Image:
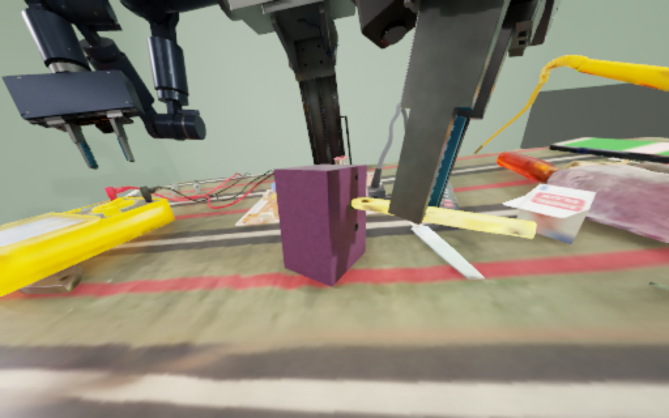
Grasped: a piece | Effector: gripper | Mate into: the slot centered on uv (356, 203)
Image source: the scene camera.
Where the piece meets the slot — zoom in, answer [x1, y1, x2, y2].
[320, 130, 470, 280]
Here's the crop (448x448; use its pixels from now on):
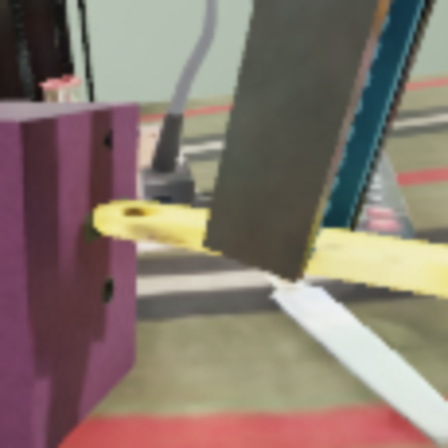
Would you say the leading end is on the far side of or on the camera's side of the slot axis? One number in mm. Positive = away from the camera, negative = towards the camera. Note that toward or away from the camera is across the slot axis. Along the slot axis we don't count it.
-7.7
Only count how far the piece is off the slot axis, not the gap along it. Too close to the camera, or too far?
Too close.
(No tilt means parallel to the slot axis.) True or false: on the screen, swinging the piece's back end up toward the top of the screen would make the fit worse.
False
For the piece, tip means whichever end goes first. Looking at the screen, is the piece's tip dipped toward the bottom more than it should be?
No
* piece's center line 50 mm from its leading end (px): (334, 251)
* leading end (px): (100, 213)
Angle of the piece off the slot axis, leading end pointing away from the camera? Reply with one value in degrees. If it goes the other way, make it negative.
+7
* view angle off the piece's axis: 57 deg
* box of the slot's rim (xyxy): [88, 198, 126, 240]
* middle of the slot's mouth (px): (108, 218)
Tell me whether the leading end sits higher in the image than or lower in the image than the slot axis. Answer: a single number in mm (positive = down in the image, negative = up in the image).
-1.0
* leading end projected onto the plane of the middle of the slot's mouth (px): (95, 212)
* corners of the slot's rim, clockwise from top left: (88, 215), (126, 198), (126, 220), (88, 240)
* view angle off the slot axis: 65 deg
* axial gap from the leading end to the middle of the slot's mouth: 1.4 mm
